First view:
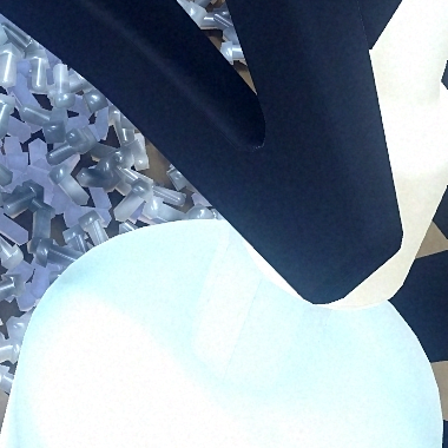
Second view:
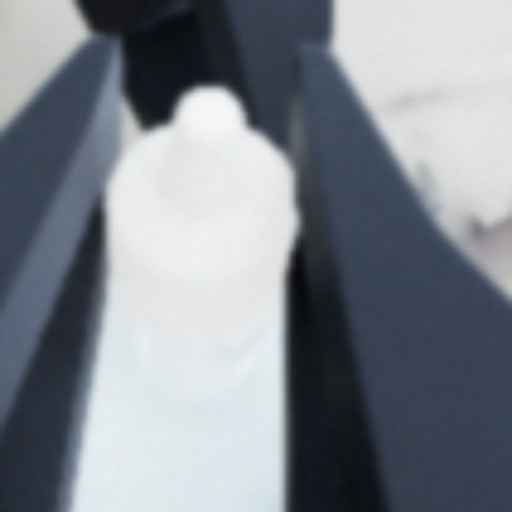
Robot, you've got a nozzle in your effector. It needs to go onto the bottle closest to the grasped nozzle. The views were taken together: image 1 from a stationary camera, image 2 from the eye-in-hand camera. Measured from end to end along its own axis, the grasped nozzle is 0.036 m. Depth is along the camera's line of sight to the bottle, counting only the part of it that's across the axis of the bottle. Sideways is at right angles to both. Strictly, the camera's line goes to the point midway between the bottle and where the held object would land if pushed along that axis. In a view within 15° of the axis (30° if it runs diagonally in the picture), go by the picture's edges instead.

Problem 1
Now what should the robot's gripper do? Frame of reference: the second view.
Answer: Swing the nozzle's top 6 deg right, pivoting on its lower end. Shift the nozzle 2.5 mm right and 2.4 mm towards the camera. Then push it straight on.
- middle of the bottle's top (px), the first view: (290, 237)
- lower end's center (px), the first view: (324, 243)
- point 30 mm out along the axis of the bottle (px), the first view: (366, 34)
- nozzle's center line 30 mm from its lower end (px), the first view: (432, 31)
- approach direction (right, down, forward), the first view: [-0.12, 0.61, 0.78]
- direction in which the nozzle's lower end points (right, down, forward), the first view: [-0.22, 0.64, 0.74]
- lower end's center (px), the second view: (197, 268)
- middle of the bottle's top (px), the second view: (212, 303)
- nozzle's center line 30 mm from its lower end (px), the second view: (197, 139)
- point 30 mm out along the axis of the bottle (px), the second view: (257, 188)
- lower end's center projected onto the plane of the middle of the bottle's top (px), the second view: (195, 274)
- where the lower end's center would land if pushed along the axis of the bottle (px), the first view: (320, 255)
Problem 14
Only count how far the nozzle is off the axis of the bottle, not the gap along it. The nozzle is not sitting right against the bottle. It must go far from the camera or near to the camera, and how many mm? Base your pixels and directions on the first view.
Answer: Far from the camera, by 0.8 mm.
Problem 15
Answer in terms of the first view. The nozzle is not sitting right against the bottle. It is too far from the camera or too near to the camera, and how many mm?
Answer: Too near to the camera, by 0.8 mm.
